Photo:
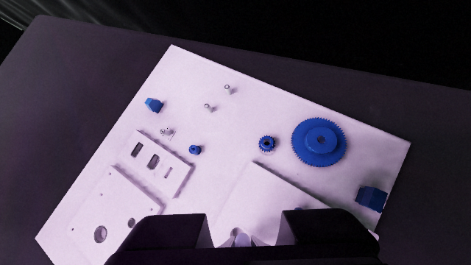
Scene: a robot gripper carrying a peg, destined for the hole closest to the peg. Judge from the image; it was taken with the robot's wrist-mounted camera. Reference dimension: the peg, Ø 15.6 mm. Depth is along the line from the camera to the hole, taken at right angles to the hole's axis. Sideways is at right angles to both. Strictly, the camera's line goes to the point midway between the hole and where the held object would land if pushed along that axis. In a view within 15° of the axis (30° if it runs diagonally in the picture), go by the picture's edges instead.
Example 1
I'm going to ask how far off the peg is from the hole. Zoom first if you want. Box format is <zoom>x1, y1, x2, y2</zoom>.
<zoom>190, 165, 290, 265</zoom>
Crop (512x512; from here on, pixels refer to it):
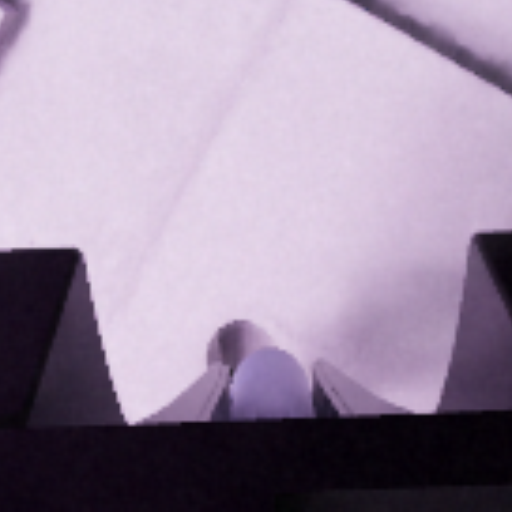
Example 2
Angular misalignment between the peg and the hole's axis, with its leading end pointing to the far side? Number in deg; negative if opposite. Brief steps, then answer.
Leading end at (270, 393)
10 mm back along its center line: (271, 408)
If it were straight, that would be at (263, 417)
The difference has a component of 11.5 px to the near side
At about 5.98 px/mm, that's 11.5 / 5.98 = 1.9 mm
Its back end leans asin(1.9 / 10) = 11° that way, so its leading end points to the far side
So: 11
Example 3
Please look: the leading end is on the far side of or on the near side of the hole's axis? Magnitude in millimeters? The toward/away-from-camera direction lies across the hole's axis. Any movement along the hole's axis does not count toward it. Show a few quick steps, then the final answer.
Leading end at (270, 393), hole at (243, 362)
Gap along the axis ≈ 24.2 mm
Pushed straight in, it lands at (285, 346)
Its miss has a component of 34.7 px to the near side
Scale that way ≈ 4.83 px/mm
Offset = 34.7 / 4.83 = 7.2 mm
So: 7.2 mm to the near side
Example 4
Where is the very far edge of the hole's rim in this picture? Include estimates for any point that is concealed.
(228, 401)
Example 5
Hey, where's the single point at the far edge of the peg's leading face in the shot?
(255, 438)
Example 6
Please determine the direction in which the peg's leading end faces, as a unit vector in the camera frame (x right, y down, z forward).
[0.03, 0.38, 0.92]
